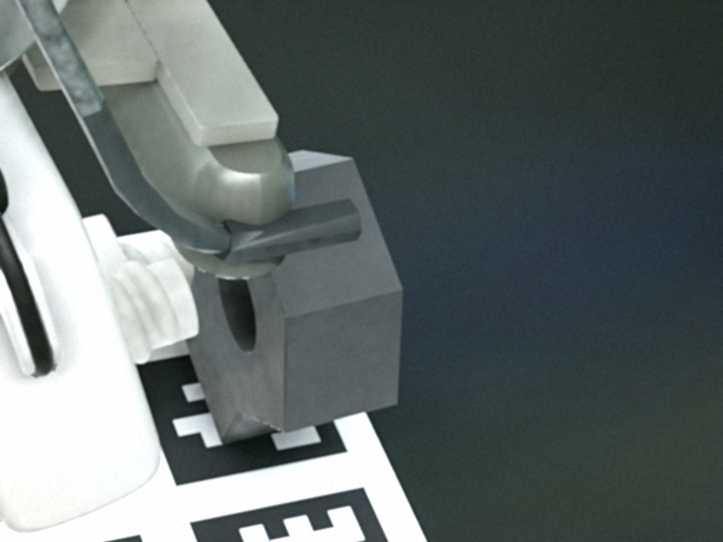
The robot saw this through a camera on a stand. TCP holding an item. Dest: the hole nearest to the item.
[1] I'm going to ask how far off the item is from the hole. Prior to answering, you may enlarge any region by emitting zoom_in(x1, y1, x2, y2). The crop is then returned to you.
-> zoom_in(80, 180, 290, 390)
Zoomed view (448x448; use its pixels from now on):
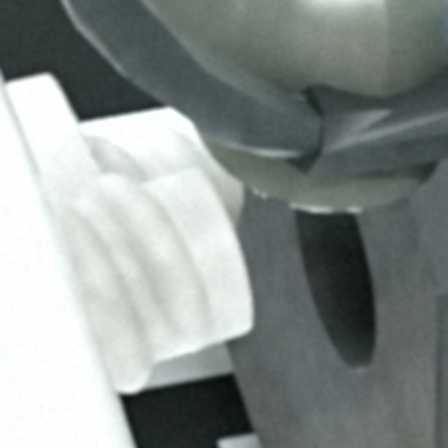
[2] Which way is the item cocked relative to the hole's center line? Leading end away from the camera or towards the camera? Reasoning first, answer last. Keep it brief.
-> Leading end at (222, 249)
10 mm back along its center line: (141, 275)
If it were straight, that would be at (141, 268)
The difference has a component of 1.7 px away from the camera
At about 2.23 px/mm, that's 1.7 / 2.23 = 0.8 mm
Its back end leans asin(0.8 / 10) = 5° that way, so its leading end points towards the camera
So: Towards
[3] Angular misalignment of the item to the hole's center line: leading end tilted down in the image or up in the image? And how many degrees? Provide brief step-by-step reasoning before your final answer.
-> Leading end at (222, 249)
10 mm back along its center line: (141, 275)
If it were straight, that would be at (141, 268)
The difference has a component of 6.5 px down in the image
At about 8.66 px/mm, that's 6.5 / 8.66 = 0.8 mm
Its back end leans asin(0.8 / 10) = 5° that way, so its leading end points up in the image
So: Up, 5°
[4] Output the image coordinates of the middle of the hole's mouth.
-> (335, 262)
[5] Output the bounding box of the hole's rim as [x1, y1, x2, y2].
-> [294, 153, 376, 370]
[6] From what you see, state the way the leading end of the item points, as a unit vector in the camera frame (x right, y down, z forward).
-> [0.92, -0.30, 0.26]
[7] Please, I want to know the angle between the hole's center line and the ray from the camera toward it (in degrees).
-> 73°
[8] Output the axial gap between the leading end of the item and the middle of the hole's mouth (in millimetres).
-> 12.9 mm
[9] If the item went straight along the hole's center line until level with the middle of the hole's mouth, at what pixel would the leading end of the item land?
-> (326, 224)
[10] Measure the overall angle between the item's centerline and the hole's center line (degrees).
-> 6°
